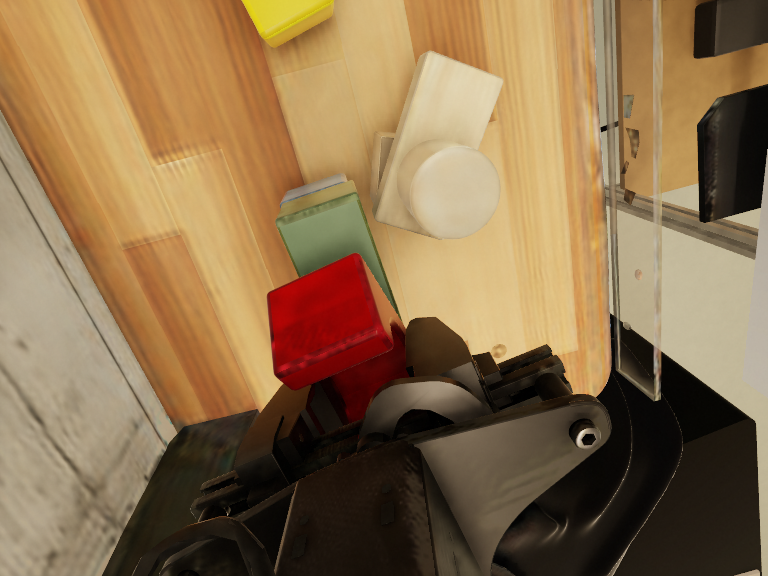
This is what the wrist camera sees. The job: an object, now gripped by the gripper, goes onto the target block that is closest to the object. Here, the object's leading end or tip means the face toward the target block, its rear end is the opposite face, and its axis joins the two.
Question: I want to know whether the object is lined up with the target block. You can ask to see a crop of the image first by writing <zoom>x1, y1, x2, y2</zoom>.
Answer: <zoom>150, 100, 500, 450</zoom>
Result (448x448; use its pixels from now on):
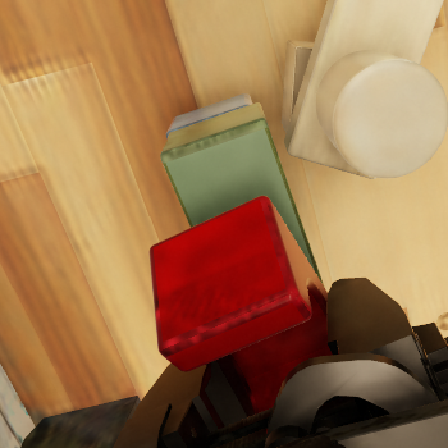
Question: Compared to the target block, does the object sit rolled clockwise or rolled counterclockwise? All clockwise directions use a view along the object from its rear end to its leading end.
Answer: Counterclockwise
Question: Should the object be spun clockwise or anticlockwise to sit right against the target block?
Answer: clockwise
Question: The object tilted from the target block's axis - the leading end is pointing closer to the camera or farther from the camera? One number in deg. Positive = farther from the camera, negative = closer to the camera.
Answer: -25
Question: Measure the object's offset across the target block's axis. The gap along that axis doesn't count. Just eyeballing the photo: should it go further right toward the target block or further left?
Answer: It should go further left.
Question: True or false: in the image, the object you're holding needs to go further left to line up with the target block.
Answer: True
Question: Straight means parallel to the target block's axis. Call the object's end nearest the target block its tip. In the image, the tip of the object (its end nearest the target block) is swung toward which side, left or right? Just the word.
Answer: left
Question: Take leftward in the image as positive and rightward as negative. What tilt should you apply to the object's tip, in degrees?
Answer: -7°
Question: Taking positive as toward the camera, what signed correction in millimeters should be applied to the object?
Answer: +7 mm
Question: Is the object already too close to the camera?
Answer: No
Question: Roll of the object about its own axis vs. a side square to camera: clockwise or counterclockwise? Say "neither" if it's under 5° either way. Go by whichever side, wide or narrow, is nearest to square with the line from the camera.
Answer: Counterclockwise
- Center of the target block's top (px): (251, 237)
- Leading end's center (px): (258, 286)
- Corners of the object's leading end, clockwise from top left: (145, 244), (265, 189), (344, 318), (254, 357)
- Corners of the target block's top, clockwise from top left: (157, 156), (265, 117), (332, 307), (238, 339)
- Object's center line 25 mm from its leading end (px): (279, 369)
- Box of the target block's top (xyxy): [157, 117, 332, 339]
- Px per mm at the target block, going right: 3.6
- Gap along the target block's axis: 1.7 cm
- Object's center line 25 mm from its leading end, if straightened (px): (263, 338)
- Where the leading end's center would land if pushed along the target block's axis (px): (256, 259)
